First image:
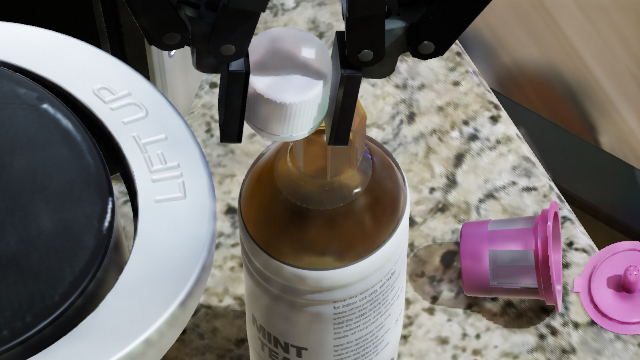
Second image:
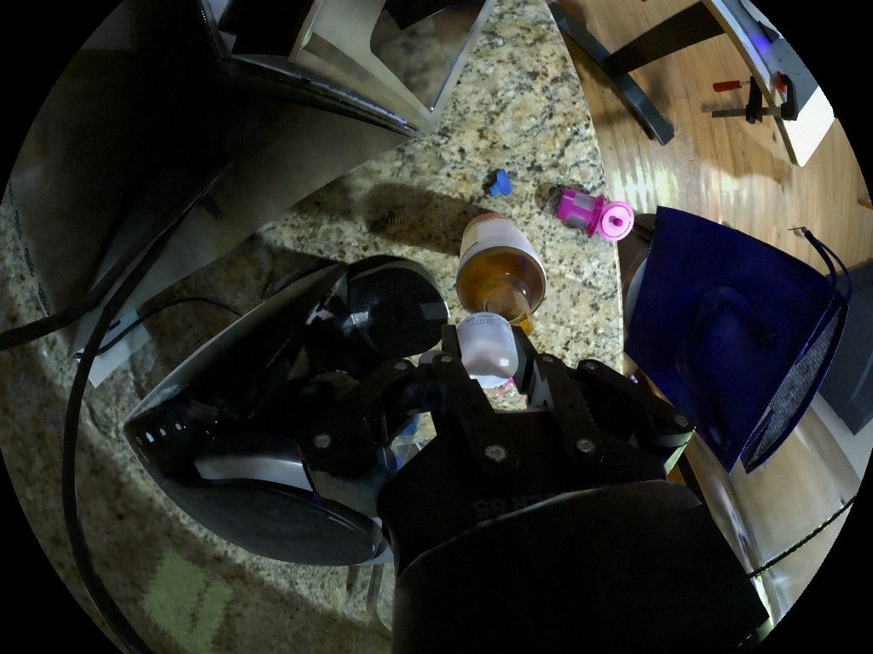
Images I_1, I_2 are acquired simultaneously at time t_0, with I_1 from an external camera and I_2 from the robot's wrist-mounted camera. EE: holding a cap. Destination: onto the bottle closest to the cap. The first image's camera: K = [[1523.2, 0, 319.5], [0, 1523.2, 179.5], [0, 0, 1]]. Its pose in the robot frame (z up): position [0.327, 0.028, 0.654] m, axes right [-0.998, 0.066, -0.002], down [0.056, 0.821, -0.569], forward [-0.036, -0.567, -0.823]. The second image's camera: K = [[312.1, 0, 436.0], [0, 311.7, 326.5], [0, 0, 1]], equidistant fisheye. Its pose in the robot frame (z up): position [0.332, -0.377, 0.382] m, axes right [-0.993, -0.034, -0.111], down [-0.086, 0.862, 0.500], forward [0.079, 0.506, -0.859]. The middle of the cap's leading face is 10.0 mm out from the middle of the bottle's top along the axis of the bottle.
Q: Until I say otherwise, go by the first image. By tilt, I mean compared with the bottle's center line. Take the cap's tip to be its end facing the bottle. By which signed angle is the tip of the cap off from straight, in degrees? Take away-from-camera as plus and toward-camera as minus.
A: +5°
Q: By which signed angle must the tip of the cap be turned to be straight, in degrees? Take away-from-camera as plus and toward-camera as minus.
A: -5°
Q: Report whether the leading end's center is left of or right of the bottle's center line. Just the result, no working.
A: left
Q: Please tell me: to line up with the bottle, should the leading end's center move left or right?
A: right
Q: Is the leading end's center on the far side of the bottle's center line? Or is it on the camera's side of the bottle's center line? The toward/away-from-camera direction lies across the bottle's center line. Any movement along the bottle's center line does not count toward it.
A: camera's side
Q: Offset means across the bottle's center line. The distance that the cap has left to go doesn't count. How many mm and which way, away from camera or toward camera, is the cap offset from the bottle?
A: 3 mm toward the camera.
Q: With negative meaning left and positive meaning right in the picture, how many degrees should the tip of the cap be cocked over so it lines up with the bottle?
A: 4°
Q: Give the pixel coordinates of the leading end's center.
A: (283, 103)
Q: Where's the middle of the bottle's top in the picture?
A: (329, 114)
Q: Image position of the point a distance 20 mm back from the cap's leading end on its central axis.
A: (286, 70)
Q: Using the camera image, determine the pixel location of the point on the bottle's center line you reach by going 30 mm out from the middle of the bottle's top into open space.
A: (329, 59)
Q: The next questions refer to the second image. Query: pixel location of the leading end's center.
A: (483, 336)
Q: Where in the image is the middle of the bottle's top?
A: (511, 326)
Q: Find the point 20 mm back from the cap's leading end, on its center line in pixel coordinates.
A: (486, 361)
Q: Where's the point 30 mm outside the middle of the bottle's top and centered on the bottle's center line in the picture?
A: (517, 357)
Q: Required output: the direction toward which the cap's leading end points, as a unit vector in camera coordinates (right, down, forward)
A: [0.06, -0.58, 0.81]
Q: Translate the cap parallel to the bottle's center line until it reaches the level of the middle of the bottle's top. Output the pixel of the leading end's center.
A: (483, 326)
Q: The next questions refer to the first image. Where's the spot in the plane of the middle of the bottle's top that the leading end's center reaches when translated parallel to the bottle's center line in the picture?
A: (284, 120)
